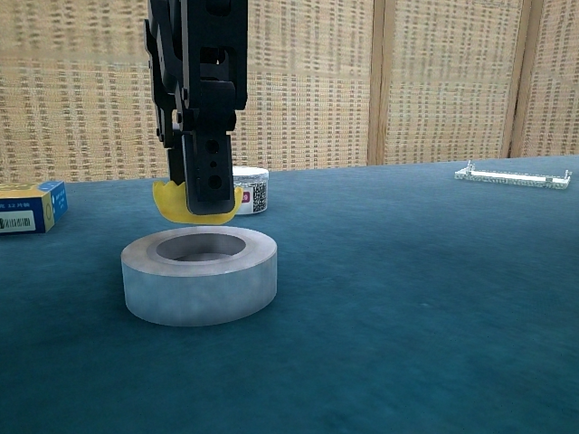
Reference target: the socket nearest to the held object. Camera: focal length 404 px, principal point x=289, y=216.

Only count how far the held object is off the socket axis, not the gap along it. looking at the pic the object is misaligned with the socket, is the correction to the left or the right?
to the right
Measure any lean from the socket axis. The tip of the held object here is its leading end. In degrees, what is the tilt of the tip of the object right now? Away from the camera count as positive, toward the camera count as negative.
-13°
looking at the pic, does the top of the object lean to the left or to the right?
right
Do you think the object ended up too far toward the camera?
No
